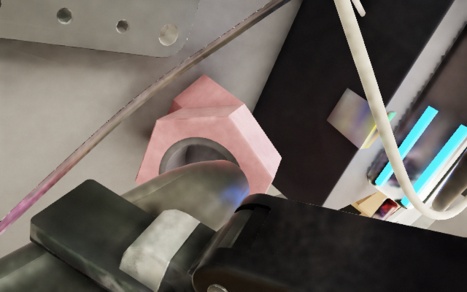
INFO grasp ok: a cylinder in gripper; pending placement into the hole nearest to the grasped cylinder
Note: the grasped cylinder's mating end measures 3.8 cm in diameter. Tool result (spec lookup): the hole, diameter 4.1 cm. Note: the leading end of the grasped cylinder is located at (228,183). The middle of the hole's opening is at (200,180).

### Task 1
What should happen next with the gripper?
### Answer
Swing the cylinder's back end 16.6° to the right and 3.4° toward the top of the picture, pivoting on its leading end. Move the cylinder 19.6 mm to the left and 6.0 mm toward the bottom of the picture. Then push it straight in.
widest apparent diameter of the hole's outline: 76 px
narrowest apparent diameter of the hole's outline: 66 px
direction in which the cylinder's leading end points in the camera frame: [0.51, -0.30, 0.81]
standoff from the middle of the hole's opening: 13.8 mm
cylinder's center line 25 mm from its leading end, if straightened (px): (213,205)
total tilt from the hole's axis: 16.9°
